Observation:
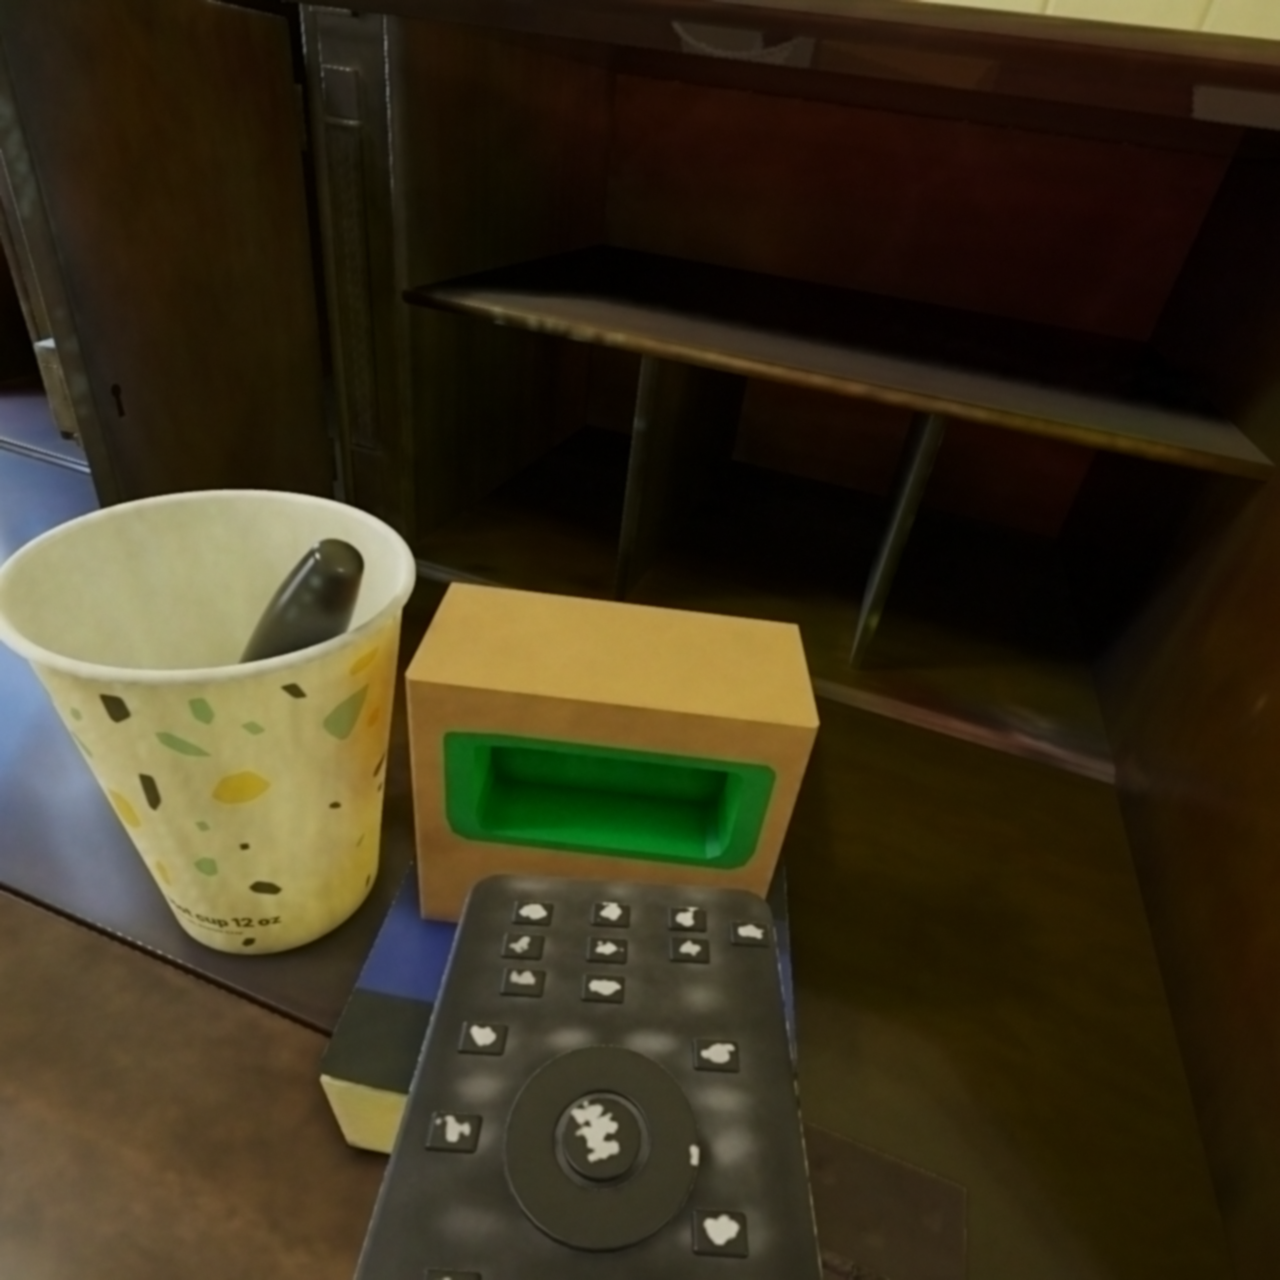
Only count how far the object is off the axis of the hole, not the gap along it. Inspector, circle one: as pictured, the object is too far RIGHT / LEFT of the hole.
Right
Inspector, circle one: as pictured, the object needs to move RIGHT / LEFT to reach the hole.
Left
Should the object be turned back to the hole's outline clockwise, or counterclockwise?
clockwise
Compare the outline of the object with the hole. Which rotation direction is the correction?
Clockwise
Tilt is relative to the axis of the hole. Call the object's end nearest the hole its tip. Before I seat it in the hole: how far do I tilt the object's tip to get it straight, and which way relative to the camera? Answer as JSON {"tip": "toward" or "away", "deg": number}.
{"tip": "toward", "deg": 4}
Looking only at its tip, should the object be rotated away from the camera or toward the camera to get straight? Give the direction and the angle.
Toward the camera, 4°
